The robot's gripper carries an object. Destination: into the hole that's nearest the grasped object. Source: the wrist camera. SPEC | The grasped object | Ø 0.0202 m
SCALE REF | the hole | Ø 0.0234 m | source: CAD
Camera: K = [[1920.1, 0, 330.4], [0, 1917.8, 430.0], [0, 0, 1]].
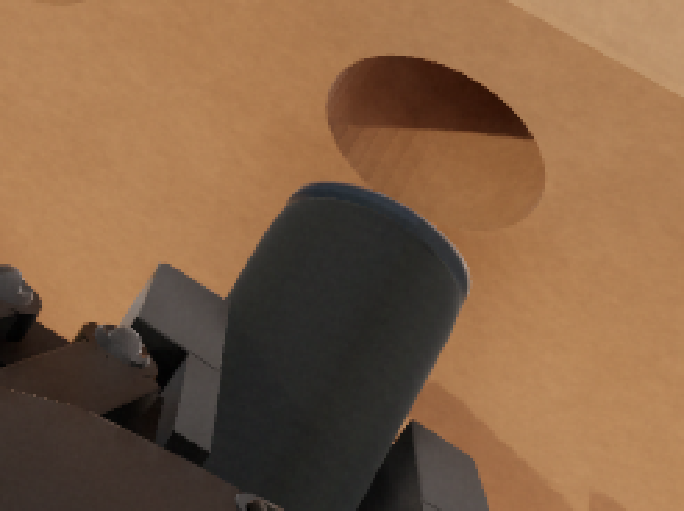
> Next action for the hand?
Tilt the object's rear end 8° to the near side, pivoting on its leading end. Shift the object 2 mm to the near side. Then guide it straight in.
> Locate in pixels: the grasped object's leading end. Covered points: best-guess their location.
(379, 245)
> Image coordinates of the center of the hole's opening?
(434, 146)
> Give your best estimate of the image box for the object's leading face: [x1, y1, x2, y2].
[289, 179, 471, 306]
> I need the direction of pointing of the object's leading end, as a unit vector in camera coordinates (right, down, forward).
[0.45, -0.82, 0.36]
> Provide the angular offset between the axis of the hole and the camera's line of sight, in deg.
52°
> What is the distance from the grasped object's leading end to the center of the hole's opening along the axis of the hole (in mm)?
12 mm
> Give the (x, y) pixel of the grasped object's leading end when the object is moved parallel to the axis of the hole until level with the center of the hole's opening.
(428, 160)
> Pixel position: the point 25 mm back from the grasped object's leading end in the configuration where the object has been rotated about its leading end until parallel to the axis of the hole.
(263, 445)
